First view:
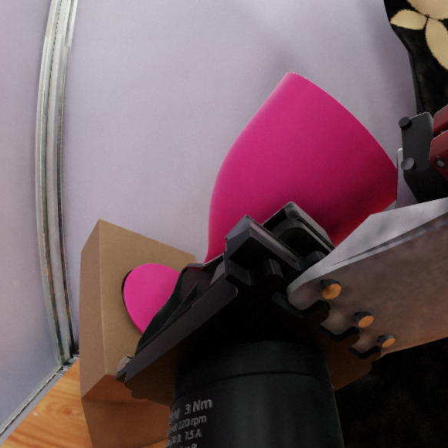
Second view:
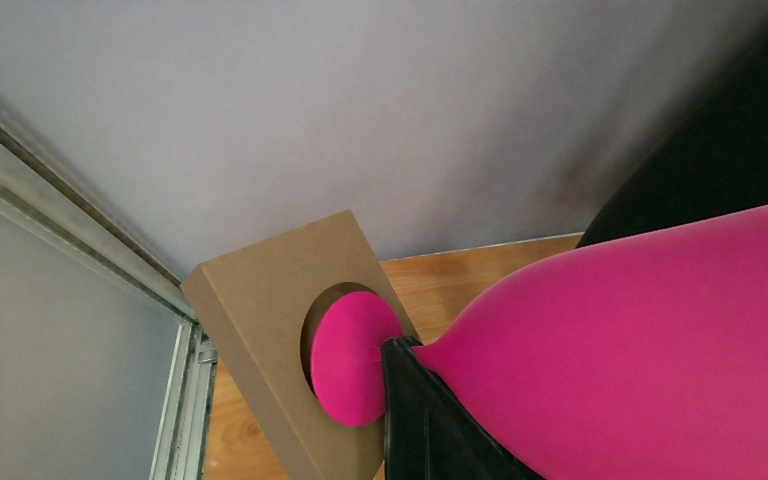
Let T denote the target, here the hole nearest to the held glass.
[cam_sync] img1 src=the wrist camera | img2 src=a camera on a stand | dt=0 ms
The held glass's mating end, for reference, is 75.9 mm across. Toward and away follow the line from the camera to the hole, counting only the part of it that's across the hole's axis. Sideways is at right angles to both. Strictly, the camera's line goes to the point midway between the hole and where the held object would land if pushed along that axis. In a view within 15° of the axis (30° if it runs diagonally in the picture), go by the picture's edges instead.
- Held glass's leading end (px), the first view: [169, 305]
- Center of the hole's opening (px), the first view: [167, 305]
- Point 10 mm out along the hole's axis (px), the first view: [174, 298]
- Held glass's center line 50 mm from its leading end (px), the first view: [210, 266]
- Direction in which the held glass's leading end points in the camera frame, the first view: [-0.54, 0.59, 0.60]
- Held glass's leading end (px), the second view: [363, 353]
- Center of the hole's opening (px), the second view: [357, 342]
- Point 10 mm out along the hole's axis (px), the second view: [367, 340]
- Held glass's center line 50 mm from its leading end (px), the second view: [429, 356]
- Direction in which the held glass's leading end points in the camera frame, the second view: [-0.72, 0.24, 0.65]
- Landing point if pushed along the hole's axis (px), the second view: [357, 354]
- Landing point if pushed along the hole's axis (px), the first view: [164, 310]

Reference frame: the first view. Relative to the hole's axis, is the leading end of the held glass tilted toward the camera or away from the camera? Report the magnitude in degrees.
Away, 6 deg

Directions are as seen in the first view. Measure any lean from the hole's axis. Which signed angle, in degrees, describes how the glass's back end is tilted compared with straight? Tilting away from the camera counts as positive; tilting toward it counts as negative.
-6°

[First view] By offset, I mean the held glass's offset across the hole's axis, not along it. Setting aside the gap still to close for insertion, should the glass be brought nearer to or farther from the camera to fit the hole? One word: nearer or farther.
farther

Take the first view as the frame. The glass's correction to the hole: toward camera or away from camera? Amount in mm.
Away from camera, 7 mm.
